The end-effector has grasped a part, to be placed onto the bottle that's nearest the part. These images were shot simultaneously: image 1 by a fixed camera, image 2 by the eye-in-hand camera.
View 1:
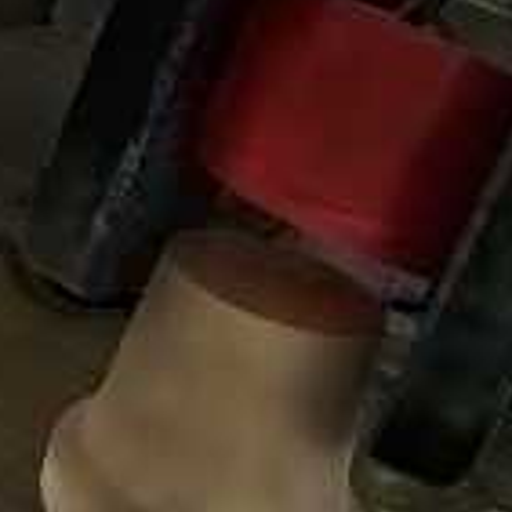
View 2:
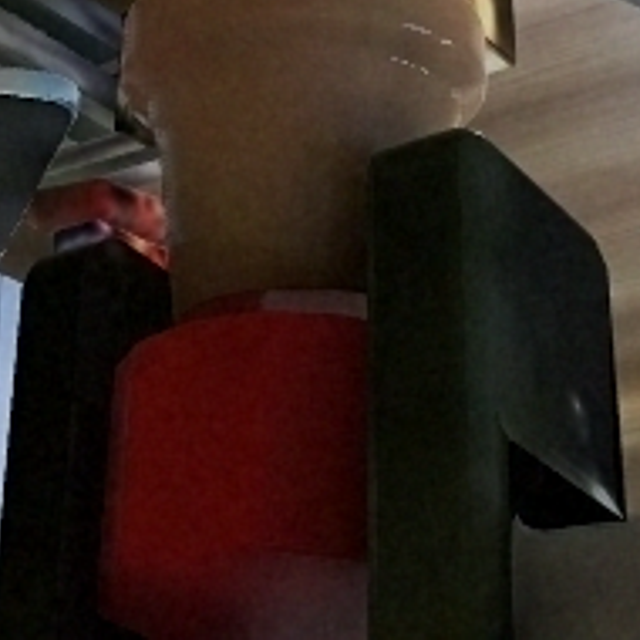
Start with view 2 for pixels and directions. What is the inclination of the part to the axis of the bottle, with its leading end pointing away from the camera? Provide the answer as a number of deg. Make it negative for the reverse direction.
7
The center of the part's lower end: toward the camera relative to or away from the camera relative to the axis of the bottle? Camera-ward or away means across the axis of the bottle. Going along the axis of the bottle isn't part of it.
Toward
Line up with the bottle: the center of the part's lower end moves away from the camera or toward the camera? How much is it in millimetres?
Away, 3.9 mm
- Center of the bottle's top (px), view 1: (278, 277)
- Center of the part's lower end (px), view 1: (335, 215)
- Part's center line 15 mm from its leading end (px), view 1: (418, 36)
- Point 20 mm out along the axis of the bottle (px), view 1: (372, 26)
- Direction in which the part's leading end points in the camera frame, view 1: [-0.42, 0.91, 0.03]
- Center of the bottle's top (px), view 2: (302, 331)
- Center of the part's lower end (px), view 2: (296, 389)
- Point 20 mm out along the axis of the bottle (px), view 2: (300, 626)
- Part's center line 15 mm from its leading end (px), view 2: (289, 611)
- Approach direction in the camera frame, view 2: [0.01, -0.92, 0.40]
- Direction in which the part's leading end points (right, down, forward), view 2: [0.03, -0.87, 0.50]
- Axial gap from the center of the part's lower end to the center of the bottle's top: 5.3 mm
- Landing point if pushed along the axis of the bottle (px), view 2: (296, 312)
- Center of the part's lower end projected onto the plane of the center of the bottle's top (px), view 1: (313, 276)
